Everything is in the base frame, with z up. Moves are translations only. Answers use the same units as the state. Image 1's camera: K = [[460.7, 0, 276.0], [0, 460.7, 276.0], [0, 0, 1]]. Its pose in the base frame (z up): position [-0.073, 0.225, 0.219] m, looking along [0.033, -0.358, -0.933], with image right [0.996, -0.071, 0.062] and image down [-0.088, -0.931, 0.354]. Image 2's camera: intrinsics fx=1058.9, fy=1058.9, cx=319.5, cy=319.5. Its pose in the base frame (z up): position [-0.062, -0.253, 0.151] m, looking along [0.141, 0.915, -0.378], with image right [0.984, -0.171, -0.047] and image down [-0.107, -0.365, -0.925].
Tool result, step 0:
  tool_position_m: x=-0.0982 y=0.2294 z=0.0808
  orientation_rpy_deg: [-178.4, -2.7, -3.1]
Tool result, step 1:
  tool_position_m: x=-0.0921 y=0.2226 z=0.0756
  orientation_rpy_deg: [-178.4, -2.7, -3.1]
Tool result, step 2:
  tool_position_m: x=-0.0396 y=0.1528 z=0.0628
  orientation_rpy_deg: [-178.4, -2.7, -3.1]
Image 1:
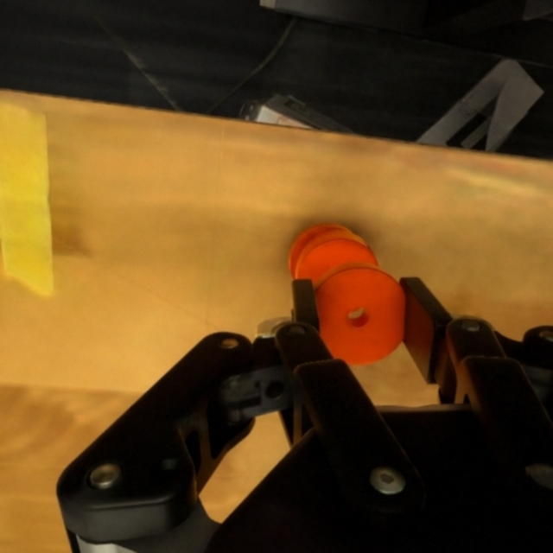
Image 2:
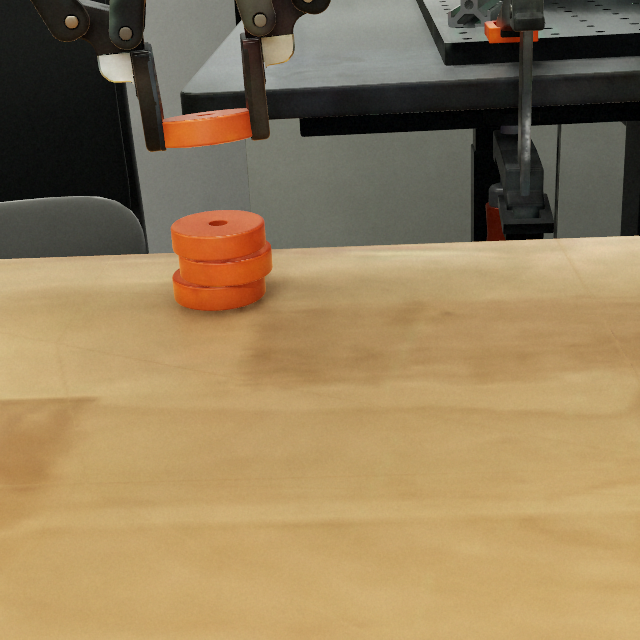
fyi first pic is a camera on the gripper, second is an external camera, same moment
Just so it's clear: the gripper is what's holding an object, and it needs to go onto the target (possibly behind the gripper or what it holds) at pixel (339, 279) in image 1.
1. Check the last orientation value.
[-178.4, -2.7, -3.1]

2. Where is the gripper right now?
x=-0.0396 y=0.1528 z=0.0628

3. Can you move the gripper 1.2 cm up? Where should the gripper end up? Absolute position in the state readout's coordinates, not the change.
x=-0.0396 y=0.1528 z=0.0748
